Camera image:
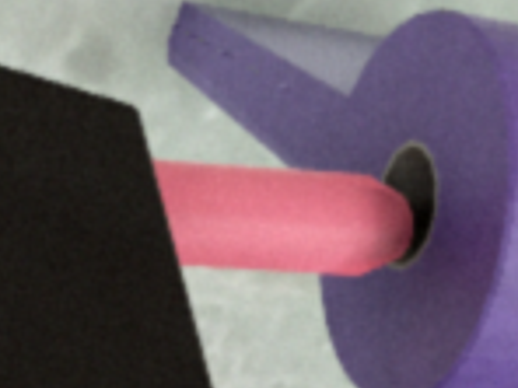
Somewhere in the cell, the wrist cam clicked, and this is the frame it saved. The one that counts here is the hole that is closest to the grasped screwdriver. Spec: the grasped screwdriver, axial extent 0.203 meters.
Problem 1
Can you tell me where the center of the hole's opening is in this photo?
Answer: (405,205)
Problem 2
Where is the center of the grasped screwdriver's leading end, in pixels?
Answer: (389,226)
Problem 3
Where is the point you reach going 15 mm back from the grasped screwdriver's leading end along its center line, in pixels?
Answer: (275,217)
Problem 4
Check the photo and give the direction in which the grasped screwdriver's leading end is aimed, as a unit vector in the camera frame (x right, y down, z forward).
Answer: [0.75, 0.14, 0.64]
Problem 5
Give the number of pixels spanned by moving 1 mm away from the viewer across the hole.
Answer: 4.6
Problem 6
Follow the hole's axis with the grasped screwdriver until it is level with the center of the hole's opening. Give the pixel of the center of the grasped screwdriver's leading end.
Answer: (414,230)
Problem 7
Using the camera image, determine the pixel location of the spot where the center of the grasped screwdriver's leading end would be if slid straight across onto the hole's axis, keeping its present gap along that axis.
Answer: (380,201)
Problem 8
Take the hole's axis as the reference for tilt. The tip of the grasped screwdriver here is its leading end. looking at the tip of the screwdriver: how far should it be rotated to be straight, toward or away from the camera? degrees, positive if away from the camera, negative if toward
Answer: -16°
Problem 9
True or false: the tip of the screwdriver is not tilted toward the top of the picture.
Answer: False
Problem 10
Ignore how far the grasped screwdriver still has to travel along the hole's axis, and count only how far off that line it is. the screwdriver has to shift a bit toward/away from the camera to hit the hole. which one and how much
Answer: away, 2.6 mm
